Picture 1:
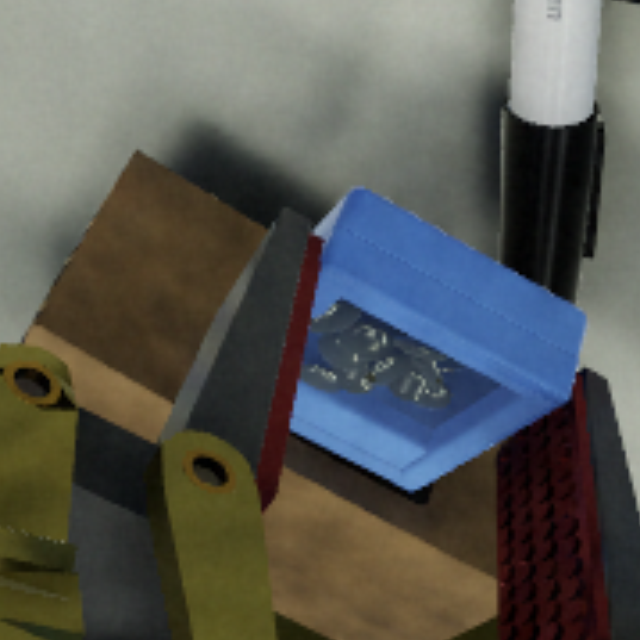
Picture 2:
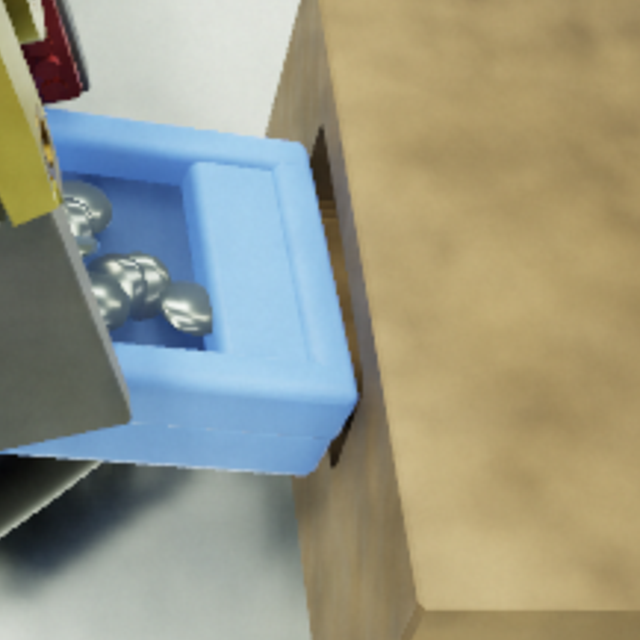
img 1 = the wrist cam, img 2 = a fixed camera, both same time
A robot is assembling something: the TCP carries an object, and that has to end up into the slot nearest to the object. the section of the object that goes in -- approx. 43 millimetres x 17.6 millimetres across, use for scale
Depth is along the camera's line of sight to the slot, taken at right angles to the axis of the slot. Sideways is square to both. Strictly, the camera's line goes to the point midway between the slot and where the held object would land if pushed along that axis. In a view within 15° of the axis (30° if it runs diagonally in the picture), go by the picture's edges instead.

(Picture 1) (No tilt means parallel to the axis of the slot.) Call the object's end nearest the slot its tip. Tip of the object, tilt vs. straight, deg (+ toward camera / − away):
-8°

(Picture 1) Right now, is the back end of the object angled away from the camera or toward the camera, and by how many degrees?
Toward the camera, 8 degrees

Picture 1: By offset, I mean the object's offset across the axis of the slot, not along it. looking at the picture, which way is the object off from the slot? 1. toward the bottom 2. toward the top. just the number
2

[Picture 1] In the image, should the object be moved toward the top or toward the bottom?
Bottom

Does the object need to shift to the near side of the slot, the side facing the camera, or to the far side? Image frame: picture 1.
far
